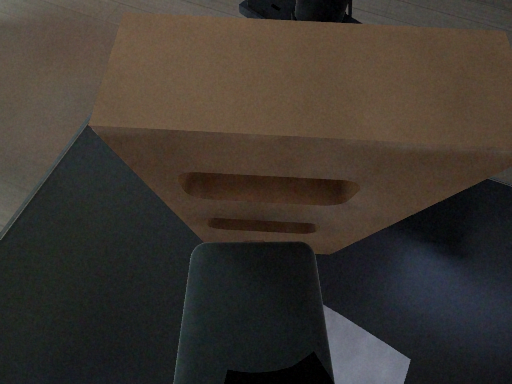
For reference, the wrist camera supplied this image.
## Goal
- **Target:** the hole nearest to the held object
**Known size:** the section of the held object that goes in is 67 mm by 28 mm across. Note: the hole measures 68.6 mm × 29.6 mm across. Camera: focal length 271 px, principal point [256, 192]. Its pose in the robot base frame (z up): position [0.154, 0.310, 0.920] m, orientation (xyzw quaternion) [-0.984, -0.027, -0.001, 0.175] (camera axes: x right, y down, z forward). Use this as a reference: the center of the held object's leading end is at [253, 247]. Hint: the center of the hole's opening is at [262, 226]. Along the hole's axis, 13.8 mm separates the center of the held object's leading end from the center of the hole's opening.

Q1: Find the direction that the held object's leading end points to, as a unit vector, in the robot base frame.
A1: [-0.06, 0.96, -0.28]
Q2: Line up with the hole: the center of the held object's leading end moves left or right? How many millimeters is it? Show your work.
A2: Leading end at [253, 247], hole at [262, 226]
Gap along the axis ≈ 13.8 mm
Pushed straight in, it lands at [254, 223]
Its miss has a component of 7.7 px left
Scale that way ≈ 1.66 px/mm
Offset = 7.7 / 1.66 = 4.6 mm
So: 4.6 mm right
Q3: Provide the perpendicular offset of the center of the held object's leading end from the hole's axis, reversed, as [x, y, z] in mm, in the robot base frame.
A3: [4.7, 0.0, -6.7]
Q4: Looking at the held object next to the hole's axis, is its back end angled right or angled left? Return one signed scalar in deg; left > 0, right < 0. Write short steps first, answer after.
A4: Leading end at [253, 247]
50 mm back along its center line: [253, 346]
If it were straight, that would be at [247, 345]
The difference has a component of 6.4 px right
At about 2.06 px/mm, that's 6.4 / 2.06 = 3.1 mm
Its back end leans asin(3.1 / 50) = 4° that way, so its leading end points left
So: -4
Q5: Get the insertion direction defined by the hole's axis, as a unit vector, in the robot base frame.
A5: [0.00, 1.00, 0.00]
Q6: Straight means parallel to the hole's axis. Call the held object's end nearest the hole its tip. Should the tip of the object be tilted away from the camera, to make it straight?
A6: No
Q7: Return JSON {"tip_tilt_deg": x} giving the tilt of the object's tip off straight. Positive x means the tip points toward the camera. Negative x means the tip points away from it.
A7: {"tip_tilt_deg": -16}
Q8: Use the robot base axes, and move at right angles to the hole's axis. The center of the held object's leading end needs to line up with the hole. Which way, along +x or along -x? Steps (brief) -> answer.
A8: Move right ≈ 4.6 mm, along [1.00, 0.00, 0.01]
Move farther from the camera ≈ 6.7 mm, along [0.01, 0.00, -1.00]
x: 4.6 × 1.0 + 6.7 × 0.01 = 4.7 mm
So: +x
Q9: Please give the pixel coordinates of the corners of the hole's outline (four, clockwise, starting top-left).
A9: [202, 217], [324, 223], [313, 234], [209, 228]
